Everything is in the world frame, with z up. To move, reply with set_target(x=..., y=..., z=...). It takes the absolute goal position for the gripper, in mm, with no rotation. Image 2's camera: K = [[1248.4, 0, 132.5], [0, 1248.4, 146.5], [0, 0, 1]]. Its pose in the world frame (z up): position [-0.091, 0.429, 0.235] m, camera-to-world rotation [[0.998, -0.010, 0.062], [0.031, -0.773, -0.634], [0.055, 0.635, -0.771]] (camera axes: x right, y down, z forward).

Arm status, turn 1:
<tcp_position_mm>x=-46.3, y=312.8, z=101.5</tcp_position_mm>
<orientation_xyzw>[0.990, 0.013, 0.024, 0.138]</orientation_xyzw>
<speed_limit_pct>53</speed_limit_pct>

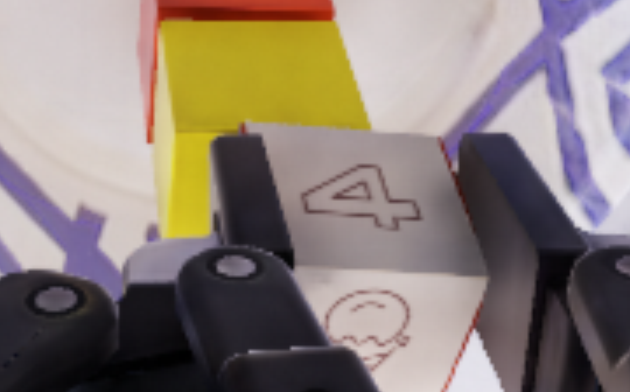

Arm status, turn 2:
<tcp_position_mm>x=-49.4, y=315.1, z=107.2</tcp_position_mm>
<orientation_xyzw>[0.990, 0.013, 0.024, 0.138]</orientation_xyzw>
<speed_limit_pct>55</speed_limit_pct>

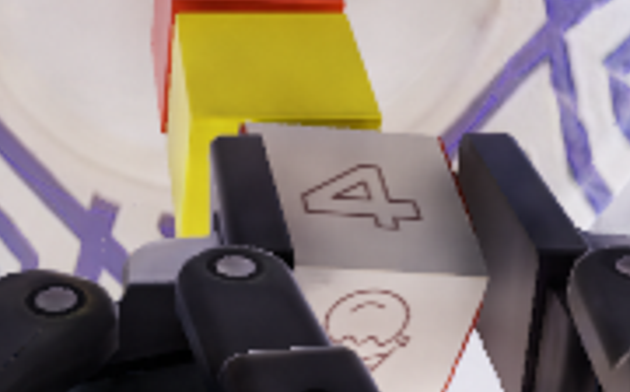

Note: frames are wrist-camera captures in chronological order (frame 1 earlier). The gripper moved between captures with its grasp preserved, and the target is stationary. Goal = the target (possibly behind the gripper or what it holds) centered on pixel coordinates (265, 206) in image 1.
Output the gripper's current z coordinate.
107.2
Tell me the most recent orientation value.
[0.990, 0.013, 0.024, 0.138]
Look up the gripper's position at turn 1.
x=-46.3, y=312.8, z=101.5
